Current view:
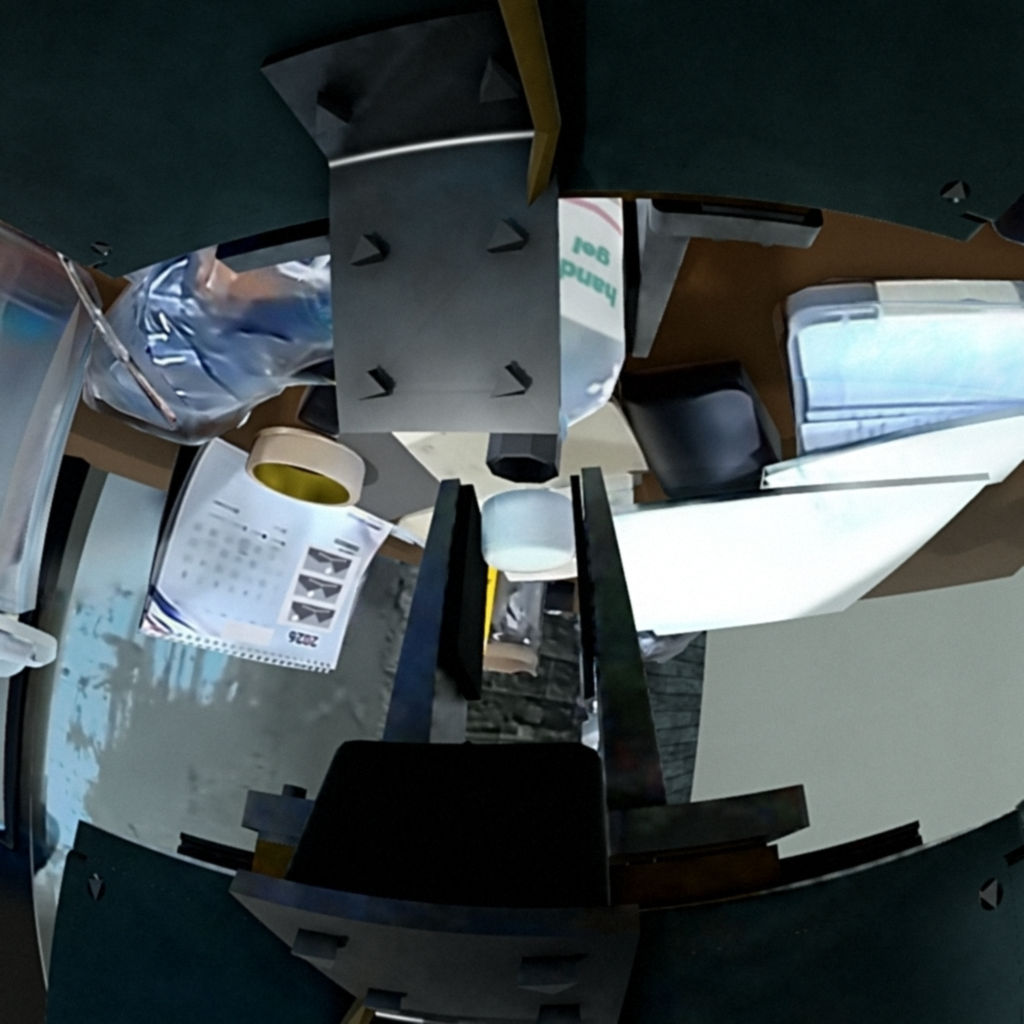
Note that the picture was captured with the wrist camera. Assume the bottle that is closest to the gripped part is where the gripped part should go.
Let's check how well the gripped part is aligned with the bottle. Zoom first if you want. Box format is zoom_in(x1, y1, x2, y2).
zoom_in(460, 420, 630, 590)
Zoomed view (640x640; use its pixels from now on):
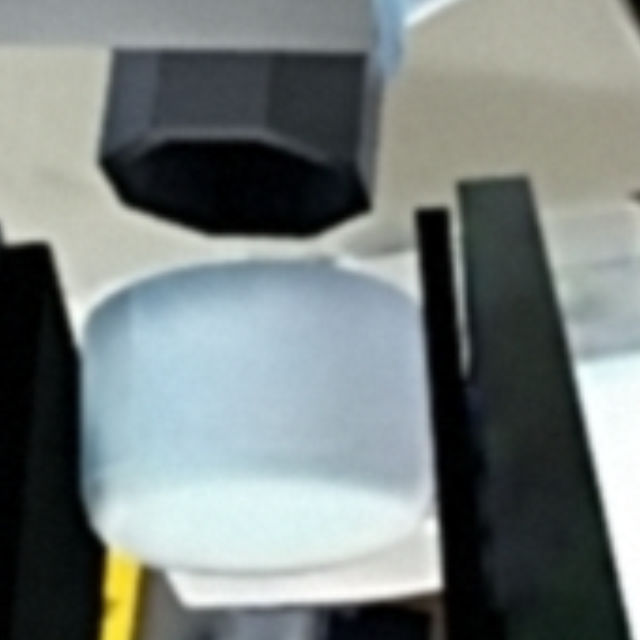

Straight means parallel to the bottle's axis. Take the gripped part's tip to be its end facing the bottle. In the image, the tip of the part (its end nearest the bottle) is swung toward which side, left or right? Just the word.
left

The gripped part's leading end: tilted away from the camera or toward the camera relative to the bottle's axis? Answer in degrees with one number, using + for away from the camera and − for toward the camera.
+5

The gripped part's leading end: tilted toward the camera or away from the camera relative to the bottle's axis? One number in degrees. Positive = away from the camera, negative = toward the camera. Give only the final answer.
+5

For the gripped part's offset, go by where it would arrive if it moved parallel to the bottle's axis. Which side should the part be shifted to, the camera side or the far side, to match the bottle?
The camera side, 7.0 mm.

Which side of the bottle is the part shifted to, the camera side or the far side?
The far side, 7.0 mm.
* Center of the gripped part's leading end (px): [254, 336]
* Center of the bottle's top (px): [236, 188]
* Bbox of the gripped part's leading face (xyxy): [80, 259, 426, 401]
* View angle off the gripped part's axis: 66°
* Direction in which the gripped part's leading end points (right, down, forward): [-0.01, -0.92, 0.40]
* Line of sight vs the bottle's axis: 66°
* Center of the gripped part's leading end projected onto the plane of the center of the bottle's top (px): [264, 235]
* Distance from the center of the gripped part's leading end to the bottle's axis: 7.3 mm
